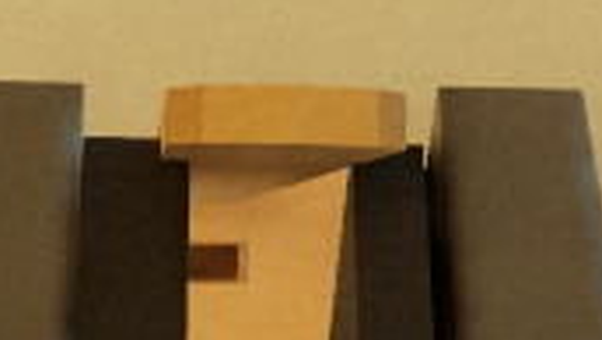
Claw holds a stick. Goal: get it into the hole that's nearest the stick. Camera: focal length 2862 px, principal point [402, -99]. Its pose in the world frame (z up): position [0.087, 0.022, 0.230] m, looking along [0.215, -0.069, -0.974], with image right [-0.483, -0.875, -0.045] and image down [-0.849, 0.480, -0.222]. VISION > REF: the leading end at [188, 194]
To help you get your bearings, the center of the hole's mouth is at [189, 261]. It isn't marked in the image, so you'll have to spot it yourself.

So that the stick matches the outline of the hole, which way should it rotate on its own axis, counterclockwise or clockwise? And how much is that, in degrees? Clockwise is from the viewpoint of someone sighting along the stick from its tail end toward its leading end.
0 deg
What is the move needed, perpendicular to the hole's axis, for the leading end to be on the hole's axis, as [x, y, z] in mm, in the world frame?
[-3.8, 2.2, 0.0]
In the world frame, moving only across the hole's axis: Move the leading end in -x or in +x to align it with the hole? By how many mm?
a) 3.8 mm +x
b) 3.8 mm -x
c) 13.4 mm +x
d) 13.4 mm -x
b
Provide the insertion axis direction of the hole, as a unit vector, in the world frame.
[0.00, 0.00, -1.00]
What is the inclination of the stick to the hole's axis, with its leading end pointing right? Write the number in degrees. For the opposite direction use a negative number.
-8
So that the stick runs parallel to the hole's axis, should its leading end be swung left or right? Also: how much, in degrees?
right, 8 deg
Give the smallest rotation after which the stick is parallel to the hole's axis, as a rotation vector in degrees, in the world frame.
[-4, 9, 0]
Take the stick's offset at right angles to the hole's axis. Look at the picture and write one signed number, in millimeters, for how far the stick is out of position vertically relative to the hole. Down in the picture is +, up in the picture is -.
-4.5 mm
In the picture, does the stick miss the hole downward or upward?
It misses upward in the picture.
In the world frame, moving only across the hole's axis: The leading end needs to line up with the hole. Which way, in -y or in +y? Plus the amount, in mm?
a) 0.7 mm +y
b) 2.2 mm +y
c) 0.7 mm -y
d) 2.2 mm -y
b
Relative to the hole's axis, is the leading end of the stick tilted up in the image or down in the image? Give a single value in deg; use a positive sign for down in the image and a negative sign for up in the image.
-6
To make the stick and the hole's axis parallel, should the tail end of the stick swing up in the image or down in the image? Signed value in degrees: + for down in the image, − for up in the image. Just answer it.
-6
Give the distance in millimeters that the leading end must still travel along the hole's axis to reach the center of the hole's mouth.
Can't tell exactly from nearly end-on: about 0 to 19 mm. A look from the side would settle it.
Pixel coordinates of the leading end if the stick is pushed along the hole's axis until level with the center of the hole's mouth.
[192, 198]
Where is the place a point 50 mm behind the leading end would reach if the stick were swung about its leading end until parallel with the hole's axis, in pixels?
[77, 79]
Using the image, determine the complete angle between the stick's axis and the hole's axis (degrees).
10 deg
